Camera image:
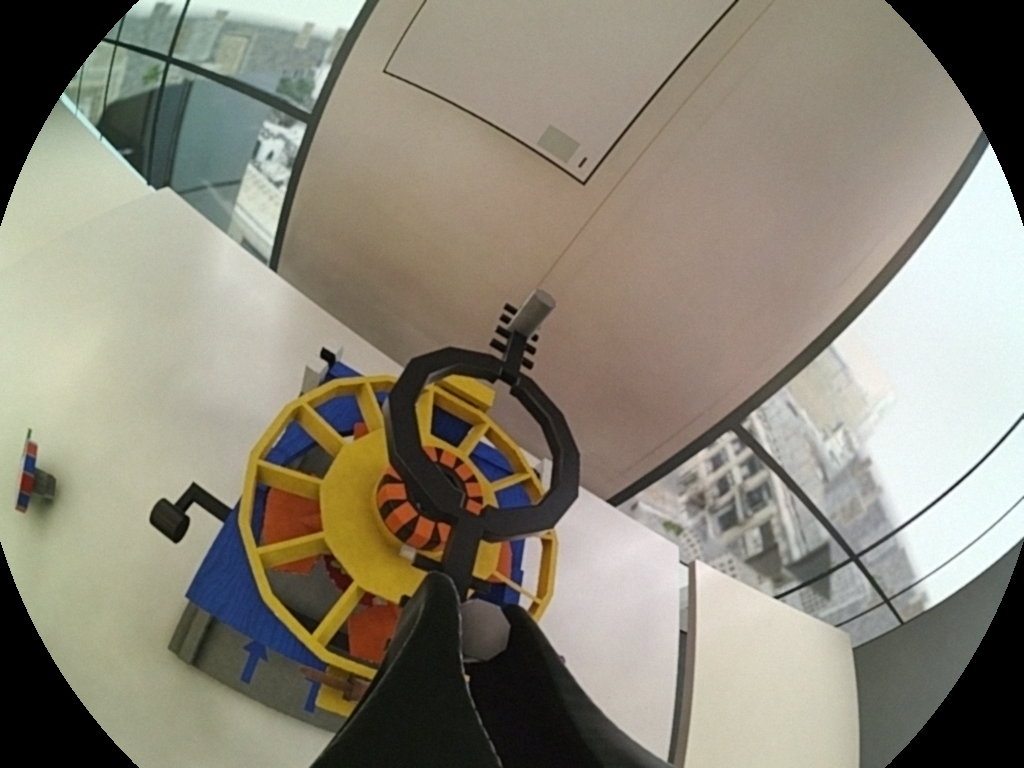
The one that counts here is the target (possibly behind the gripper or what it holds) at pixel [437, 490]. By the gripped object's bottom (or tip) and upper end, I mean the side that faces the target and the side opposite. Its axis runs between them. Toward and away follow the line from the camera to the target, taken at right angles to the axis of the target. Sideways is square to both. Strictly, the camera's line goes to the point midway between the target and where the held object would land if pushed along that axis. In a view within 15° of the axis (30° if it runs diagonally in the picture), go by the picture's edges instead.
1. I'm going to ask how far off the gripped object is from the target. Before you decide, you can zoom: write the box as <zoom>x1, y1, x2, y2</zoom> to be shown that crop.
<zoom>200, 198, 770, 768</zoom>
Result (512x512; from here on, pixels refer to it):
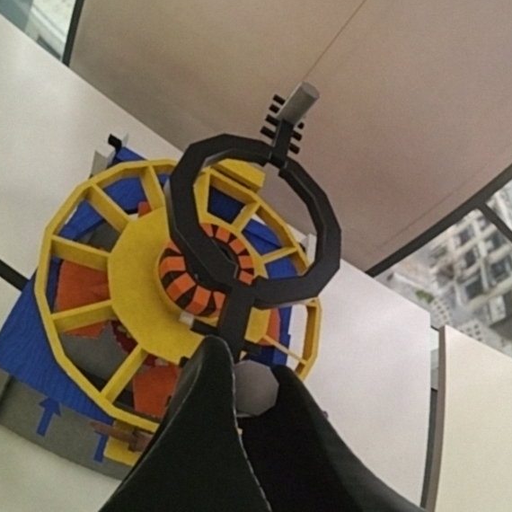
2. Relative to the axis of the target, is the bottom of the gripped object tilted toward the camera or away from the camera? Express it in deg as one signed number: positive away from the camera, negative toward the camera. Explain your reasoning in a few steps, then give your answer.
If it were straight, the gripped object would be seen about 45° from end-on
It's seen about 44° from end-on
Its upper end leans 45 - 44 = 1° toward the camera, so its bottom points away from the camera
=> 1
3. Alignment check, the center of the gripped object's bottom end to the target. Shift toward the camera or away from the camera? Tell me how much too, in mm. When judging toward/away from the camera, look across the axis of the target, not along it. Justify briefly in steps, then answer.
Bottom at (257, 217), target at (213, 262)
Gap along the axis ≈ 73.0 mm
Pushed straight on, it lands at (200, 277)
Its miss has a component of 18.9 px toward the camera
Scale that way ≈ 1.31 px/mm
Offset = 18.9 / 1.31 = 14.4 mm
=> 14.4 mm away
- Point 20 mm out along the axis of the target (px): (225, 249)
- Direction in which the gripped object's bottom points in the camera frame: [-0.53, 0.61, 0.59]
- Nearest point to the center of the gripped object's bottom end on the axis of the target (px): (270, 201)
